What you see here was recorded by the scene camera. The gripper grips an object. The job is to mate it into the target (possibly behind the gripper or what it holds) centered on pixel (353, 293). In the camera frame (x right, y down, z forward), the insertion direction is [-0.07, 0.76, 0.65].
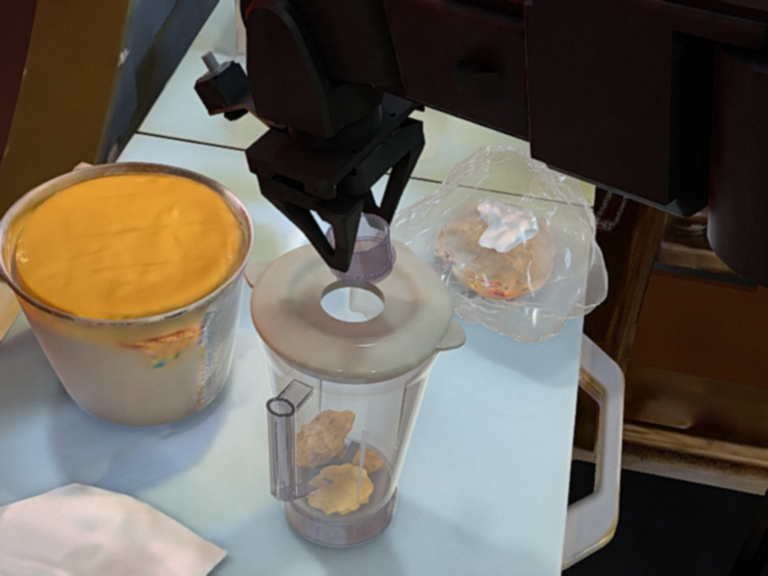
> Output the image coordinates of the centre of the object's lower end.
(363, 267)
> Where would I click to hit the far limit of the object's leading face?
(364, 249)
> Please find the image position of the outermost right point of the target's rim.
(420, 297)
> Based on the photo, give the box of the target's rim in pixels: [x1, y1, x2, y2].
[286, 250, 419, 339]
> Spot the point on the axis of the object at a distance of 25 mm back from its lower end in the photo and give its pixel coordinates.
(358, 238)
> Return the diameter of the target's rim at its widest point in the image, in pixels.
134 px
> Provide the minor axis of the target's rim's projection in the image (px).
87 px
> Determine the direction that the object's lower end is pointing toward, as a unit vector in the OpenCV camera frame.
[0.13, 0.77, 0.63]
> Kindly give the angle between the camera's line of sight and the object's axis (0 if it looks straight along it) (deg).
52.2°
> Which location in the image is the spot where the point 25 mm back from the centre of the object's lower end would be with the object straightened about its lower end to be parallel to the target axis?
(365, 238)
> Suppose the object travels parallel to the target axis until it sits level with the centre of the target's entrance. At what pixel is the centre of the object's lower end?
(361, 292)
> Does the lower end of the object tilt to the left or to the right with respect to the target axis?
Right
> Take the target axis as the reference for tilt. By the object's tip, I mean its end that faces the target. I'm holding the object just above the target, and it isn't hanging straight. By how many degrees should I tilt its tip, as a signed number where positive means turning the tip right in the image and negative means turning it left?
-11.3°
